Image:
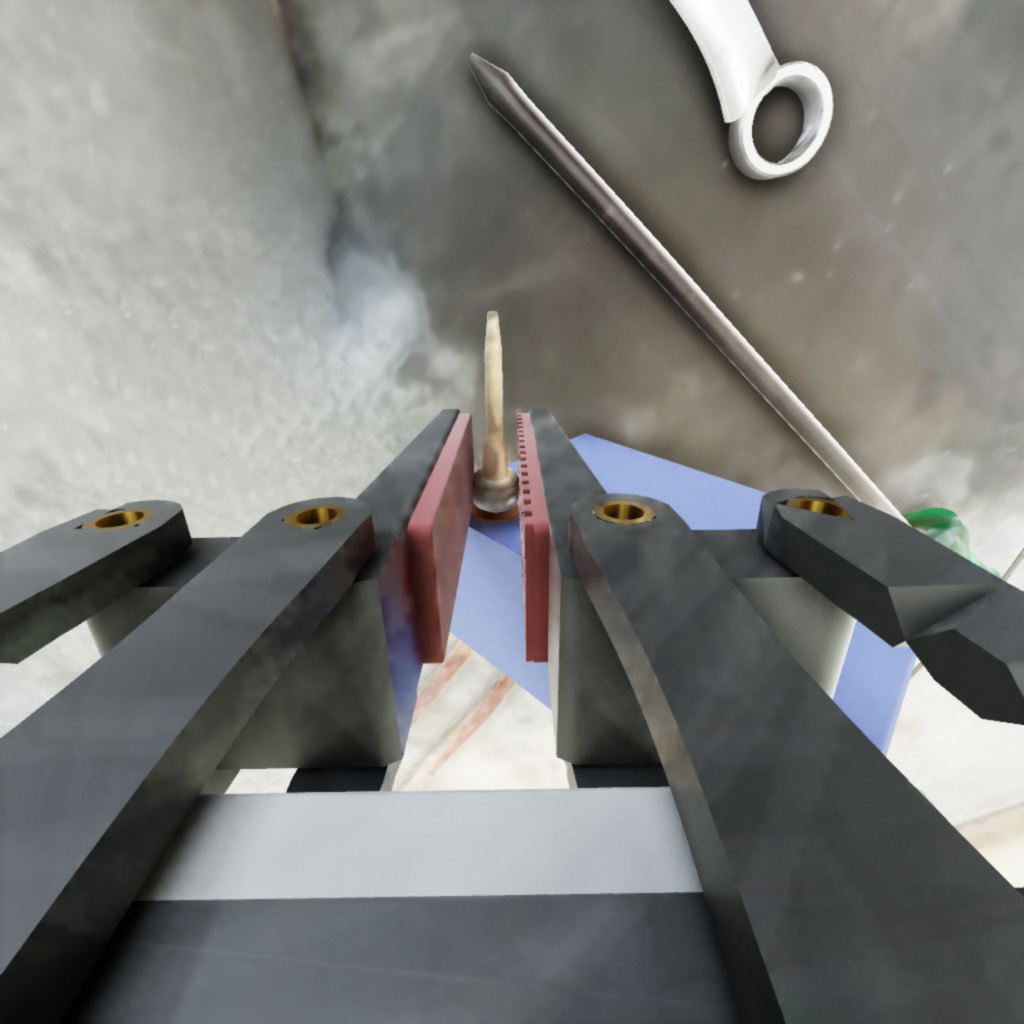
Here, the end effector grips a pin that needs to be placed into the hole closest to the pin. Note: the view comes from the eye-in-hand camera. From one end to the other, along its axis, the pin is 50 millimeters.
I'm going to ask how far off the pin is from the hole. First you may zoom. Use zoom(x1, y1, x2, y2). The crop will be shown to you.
zoom(410, 320, 660, 570)
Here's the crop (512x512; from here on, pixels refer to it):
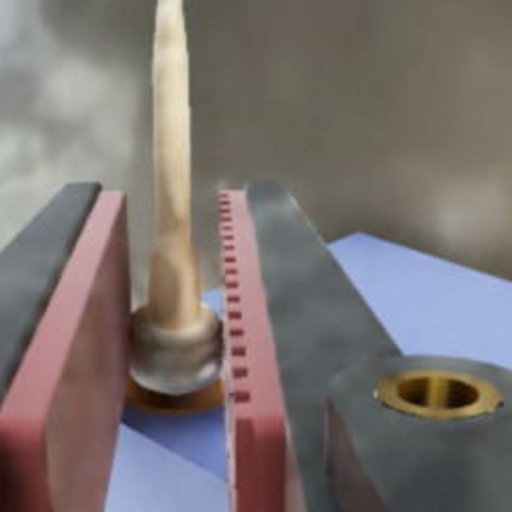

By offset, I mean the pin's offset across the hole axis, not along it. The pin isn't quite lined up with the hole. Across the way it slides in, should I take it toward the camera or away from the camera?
away

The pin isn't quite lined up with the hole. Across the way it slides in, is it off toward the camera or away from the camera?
toward

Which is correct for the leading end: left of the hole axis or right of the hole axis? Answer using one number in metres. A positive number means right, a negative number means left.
0.000

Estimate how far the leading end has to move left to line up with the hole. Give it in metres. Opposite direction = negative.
0.000

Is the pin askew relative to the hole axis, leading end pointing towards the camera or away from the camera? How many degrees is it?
away, 11°

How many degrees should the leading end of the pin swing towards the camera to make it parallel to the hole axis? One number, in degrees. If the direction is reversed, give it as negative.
11

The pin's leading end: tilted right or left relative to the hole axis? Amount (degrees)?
right, 2°

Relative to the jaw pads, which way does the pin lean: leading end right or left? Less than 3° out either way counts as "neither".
neither
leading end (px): (175, 377)
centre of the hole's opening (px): (172, 385)
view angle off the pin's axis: 50°
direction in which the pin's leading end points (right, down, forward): [-0.01, 0.76, 0.65]
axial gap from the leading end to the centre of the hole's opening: 0.004 m
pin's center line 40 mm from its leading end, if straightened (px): (181, 57)
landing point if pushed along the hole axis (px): (175, 403)
